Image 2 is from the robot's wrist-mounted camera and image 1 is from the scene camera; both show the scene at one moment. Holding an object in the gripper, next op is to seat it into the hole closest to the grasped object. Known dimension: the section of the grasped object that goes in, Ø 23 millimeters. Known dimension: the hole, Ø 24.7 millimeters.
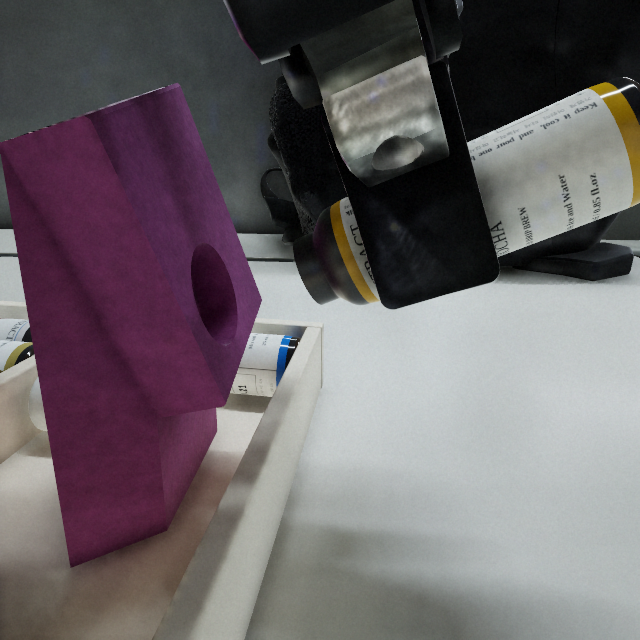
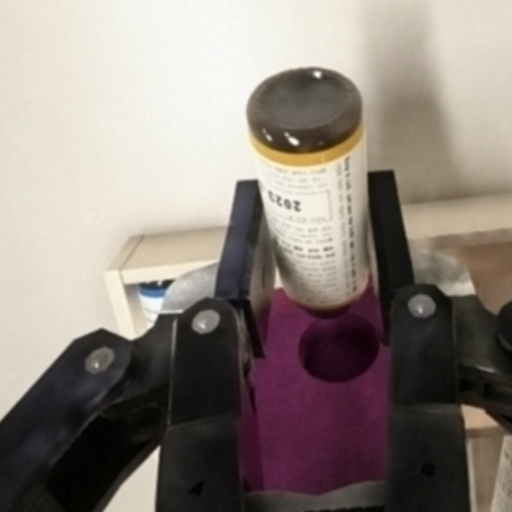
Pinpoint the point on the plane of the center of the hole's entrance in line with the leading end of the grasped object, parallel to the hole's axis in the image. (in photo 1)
[216, 293]

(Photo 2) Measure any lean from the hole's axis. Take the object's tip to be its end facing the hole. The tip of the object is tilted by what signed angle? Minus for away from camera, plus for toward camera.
-11°

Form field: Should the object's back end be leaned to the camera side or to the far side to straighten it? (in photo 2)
The back end should be leaned 11° to the far side.

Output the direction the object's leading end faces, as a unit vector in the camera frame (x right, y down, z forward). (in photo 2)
[0.05, 0.71, 0.70]

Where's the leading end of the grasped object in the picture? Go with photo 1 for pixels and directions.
[310, 271]

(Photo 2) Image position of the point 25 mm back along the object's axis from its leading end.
[320, 238]

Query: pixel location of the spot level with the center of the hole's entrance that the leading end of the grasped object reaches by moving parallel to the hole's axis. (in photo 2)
[338, 345]

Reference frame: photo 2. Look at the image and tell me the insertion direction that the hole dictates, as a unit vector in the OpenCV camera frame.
[0.12, 0.82, 0.56]

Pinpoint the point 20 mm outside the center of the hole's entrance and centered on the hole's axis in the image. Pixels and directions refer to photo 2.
[329, 300]

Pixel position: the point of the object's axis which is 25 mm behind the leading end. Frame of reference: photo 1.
[414, 228]

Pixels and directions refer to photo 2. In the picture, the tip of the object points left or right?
left

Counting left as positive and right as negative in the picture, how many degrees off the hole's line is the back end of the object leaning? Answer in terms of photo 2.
-2°

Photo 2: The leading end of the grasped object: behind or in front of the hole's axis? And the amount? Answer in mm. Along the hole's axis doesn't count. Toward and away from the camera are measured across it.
0.1 mm in front

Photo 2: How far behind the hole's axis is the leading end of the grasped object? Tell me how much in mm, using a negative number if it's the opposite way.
-0.1

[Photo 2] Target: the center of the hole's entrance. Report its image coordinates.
[338, 345]

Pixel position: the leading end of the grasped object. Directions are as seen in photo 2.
[327, 293]

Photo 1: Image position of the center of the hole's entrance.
[216, 294]

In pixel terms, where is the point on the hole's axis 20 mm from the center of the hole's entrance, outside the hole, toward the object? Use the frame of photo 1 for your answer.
[296, 275]
